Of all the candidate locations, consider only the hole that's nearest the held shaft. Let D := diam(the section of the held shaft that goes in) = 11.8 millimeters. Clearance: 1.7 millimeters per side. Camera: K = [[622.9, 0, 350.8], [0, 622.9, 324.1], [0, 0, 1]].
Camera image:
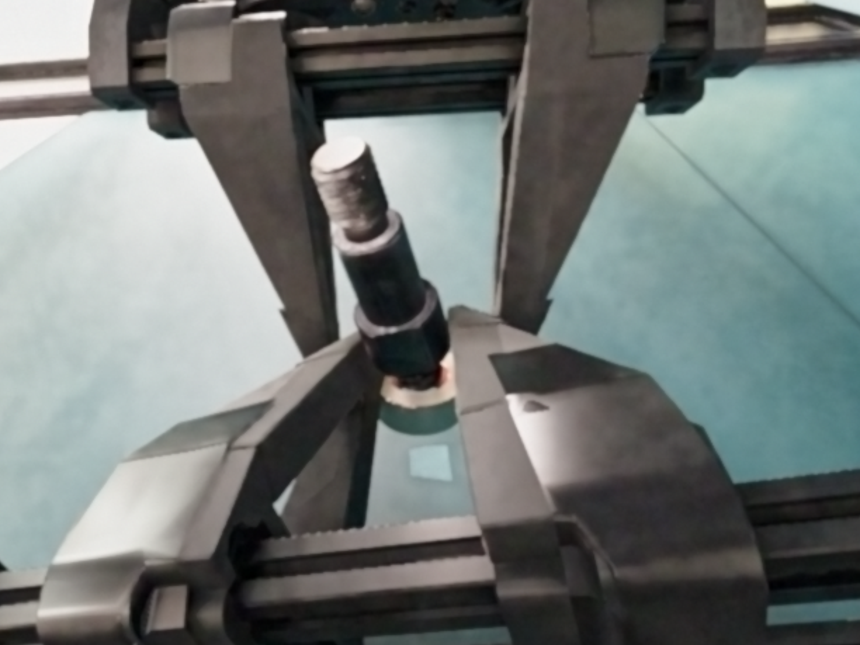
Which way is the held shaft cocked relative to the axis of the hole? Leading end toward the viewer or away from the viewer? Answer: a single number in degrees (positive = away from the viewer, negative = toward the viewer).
12
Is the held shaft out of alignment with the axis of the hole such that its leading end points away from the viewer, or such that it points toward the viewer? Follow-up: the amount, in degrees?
Away, 12°
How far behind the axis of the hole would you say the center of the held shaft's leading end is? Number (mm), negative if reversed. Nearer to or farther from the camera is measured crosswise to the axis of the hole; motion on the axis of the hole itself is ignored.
-3.6
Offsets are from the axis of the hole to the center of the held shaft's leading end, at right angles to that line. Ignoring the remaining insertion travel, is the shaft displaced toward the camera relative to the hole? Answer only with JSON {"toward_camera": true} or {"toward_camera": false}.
{"toward_camera": true}
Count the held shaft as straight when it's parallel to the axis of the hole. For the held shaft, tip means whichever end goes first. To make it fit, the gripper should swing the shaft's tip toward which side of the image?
Left
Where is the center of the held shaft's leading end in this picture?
x=421, y=376
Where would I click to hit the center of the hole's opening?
x=418, y=374
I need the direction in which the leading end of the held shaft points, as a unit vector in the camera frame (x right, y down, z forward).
[0.30, 0.67, 0.68]
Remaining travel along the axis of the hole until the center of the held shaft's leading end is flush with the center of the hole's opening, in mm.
2.3 mm
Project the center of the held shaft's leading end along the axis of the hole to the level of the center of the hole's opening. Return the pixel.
x=421, y=383
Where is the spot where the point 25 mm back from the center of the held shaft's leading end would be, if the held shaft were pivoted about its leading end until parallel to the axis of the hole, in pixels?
x=418, y=292
